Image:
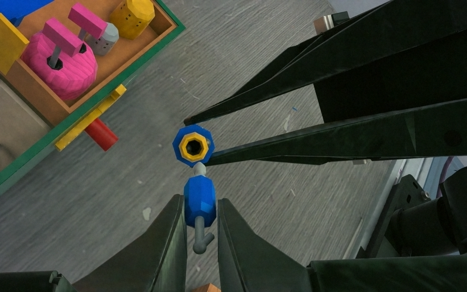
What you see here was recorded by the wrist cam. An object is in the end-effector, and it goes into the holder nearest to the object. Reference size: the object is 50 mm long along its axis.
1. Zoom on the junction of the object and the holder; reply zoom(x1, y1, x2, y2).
zoom(140, 120, 240, 220)
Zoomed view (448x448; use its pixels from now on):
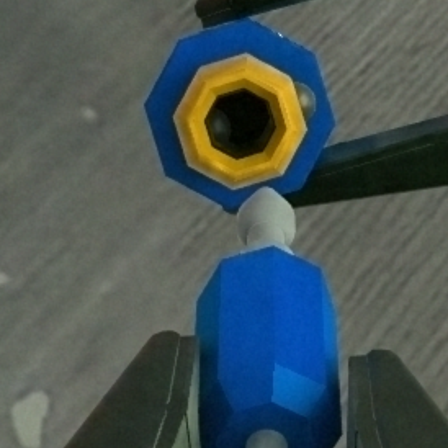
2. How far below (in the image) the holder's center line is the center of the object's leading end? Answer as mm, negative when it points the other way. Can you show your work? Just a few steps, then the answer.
Leading end at [265, 195], holder at [240, 123]
Gap along the axis ≈ 23.8 mm
Pushed straight in, it lands at [267, 165]
Its miss has a component of 41.5 px down in the image
Scale that way ≈ 11.37 px/mm
Offset = 41.5 / 11.37 = 3.6 mm
=> 3.6
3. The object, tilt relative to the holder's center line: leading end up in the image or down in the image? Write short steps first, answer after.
Leading end at [265, 195]
30 mm back along its center line: [266, 403]
If it were straight, that would be at [262, 248]
The difference has a component of 159.6 px down in the image
At about 15.39 px/mm, that's 159.6 / 15.39 = 10.4 mm
Its rear end leans asin(10.4 / 30) = 20° that way, so its leading end points up in the image
=> Up
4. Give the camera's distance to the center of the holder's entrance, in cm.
19.6 cm
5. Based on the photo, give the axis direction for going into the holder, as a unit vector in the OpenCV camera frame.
[-0.06, -0.08, 1.00]
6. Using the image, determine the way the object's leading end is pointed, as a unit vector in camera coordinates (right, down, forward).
[-0.06, -0.42, 0.91]
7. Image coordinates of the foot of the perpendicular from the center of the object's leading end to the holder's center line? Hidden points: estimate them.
[234, 148]
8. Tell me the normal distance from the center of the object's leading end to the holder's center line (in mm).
4.3 mm
